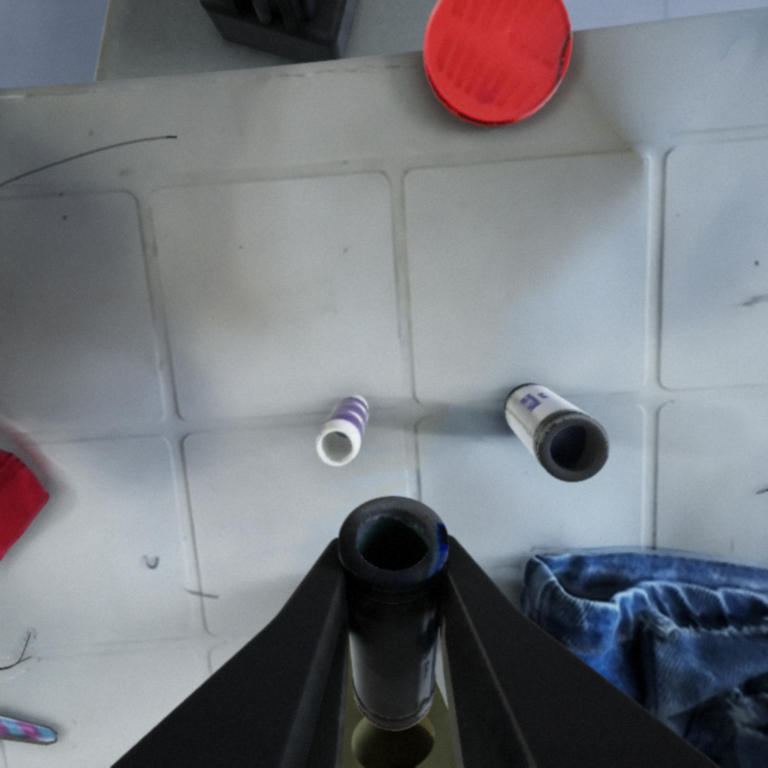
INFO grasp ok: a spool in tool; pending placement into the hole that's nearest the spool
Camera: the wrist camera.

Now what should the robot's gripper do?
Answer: Swing the spool's tail end 3° left and 28° to the far side, pivoting on its leading end. Shift the spool 1.8 mm left. Then slide it straight in.
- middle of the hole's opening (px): (393, 737)
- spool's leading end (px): (394, 685)
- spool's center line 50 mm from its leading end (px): (393, 561)
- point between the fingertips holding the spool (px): (392, 559)
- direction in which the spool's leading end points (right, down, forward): [0.01, 0.80, 0.60]
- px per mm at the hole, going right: 4.1
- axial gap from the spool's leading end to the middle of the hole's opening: 13.7 mm
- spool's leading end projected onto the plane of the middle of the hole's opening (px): (400, 734)
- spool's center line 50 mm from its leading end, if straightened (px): (370, 489)
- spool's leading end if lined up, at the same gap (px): (386, 687)
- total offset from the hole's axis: 1.8 mm
